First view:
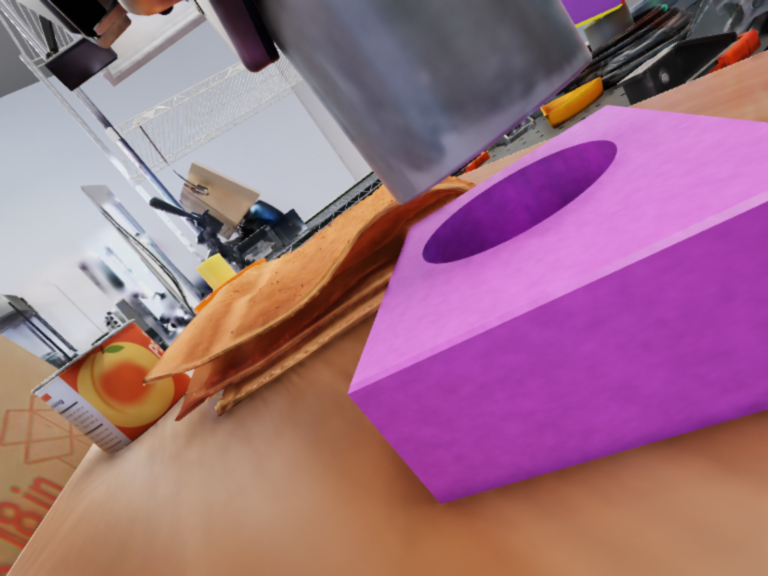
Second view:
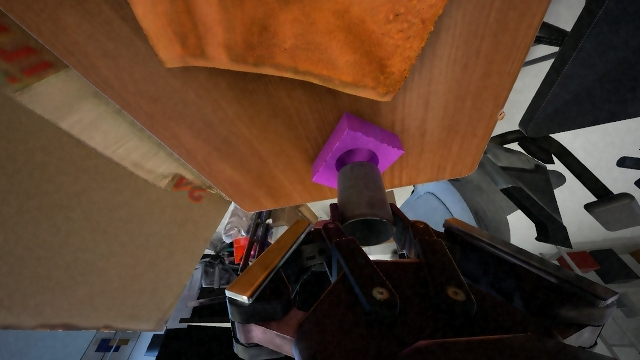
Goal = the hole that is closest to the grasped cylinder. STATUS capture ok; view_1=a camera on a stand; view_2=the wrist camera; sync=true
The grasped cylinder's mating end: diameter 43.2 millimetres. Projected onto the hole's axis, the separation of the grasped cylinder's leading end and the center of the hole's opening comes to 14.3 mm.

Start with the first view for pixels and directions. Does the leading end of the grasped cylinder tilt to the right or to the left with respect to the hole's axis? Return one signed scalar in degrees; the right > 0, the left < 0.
+4

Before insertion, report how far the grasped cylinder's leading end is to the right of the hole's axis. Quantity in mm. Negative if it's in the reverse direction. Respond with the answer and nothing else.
+2.4

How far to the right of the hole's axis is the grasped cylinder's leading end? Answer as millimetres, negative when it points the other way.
+2.4

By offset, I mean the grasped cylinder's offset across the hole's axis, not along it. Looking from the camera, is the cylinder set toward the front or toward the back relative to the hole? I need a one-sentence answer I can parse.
It is set toward the front.

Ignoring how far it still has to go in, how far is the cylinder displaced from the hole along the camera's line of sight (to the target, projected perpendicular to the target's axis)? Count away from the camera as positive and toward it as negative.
-3.3 mm
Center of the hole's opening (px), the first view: [507, 201]
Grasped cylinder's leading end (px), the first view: [485, 139]
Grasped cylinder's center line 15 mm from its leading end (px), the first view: [441, 74]
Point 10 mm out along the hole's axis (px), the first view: [484, 162]
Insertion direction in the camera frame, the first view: [0.57, 0.77, 0.27]
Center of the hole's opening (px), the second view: [356, 164]
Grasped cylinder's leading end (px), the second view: [358, 177]
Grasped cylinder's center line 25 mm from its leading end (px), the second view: [361, 196]
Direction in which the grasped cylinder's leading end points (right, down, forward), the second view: [0.05, -0.71, 0.70]
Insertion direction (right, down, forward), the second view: [0.01, -0.77, 0.64]
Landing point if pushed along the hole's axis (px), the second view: [357, 167]
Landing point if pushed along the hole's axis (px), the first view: [519, 199]

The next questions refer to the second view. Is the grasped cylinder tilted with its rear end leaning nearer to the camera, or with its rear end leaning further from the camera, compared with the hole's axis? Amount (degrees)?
5° nearer

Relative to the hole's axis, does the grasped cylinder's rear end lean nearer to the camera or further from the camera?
Nearer
